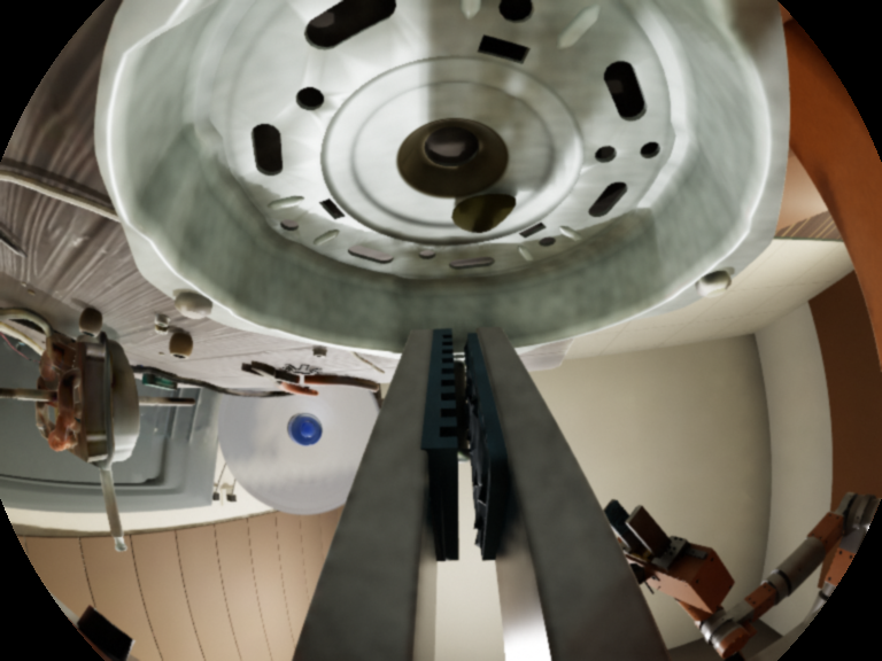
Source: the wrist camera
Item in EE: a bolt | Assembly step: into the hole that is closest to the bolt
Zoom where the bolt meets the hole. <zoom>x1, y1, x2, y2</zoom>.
<zoom>350, 280, 550, 480</zoom>
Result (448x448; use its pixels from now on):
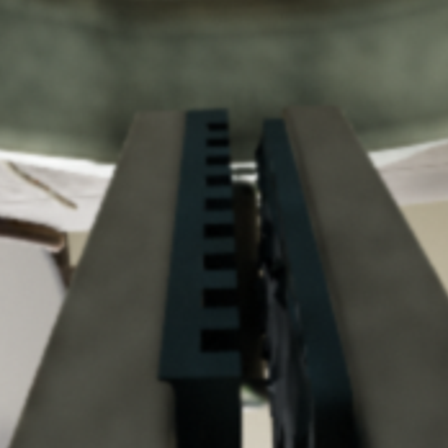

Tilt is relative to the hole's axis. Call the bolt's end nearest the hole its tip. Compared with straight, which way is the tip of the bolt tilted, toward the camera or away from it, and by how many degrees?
Away from the camera, 12°
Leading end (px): [238, 182]
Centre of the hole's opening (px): [241, 171]
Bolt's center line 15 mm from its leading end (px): [243, 307]
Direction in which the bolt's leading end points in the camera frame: [-0.02, -0.86, 0.50]
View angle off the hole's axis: 77°
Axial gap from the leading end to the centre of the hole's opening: 2 mm
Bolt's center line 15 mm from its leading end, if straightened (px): [244, 312]
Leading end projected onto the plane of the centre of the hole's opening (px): [237, 165]
